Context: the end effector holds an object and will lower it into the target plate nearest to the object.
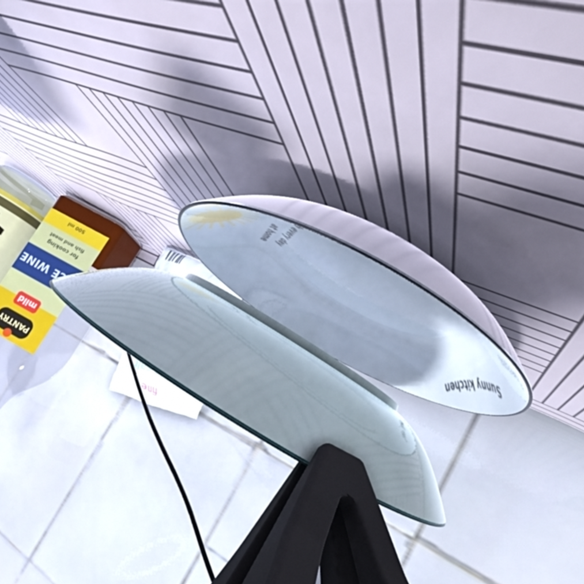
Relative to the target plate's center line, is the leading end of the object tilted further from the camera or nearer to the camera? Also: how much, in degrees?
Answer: 6° nearer
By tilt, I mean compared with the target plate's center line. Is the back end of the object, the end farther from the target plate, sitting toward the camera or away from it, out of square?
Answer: Away from it
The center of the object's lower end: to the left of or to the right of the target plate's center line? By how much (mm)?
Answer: 18 mm left
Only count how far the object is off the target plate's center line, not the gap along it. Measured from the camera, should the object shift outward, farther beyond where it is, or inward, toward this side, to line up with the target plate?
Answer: Outward
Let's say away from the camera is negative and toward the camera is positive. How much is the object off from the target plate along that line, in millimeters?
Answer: +23 mm
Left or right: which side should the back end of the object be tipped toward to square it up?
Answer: Right
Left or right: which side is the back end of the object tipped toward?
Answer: Left
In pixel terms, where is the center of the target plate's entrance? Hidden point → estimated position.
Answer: (343, 326)
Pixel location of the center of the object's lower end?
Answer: (294, 342)
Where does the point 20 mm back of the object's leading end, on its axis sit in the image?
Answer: (271, 377)
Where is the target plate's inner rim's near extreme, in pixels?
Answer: (387, 269)
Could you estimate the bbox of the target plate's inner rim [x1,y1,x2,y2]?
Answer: [182, 206, 526, 414]
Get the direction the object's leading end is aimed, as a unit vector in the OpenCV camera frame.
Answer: [0.53, -0.85, 0.02]
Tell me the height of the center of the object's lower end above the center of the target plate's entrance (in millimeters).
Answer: 24
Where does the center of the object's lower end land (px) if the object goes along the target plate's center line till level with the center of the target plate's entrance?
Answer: (318, 299)
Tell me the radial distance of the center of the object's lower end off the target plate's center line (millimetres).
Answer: 29
